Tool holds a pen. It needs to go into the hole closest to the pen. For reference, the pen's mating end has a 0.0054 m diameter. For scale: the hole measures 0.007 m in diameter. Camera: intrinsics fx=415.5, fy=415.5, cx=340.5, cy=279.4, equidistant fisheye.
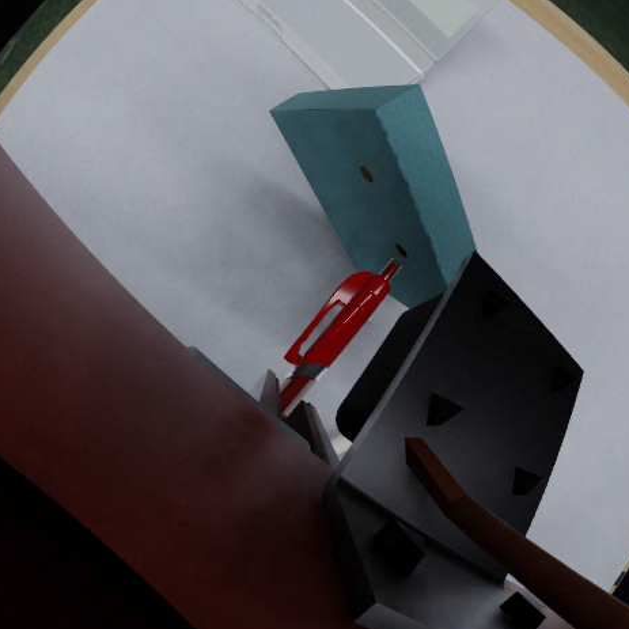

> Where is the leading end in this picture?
(398, 260)
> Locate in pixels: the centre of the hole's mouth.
(401, 250)
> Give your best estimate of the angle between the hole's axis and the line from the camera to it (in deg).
70°
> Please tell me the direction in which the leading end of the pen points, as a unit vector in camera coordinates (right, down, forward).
[0.62, -0.73, 0.30]
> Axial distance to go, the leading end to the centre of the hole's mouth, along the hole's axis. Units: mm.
4.6 mm
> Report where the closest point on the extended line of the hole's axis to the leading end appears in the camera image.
(393, 256)
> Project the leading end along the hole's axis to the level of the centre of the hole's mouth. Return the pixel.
(406, 254)
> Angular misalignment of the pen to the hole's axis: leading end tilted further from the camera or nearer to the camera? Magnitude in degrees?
Further, 7°
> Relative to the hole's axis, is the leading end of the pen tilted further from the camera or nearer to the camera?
Further
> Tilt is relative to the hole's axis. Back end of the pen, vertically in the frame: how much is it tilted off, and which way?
12°, down
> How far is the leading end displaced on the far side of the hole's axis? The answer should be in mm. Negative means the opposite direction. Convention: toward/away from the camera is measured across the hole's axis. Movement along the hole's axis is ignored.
-1.8
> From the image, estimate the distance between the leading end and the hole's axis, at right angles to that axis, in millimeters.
3.2 mm
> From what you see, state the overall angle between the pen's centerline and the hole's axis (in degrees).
14°
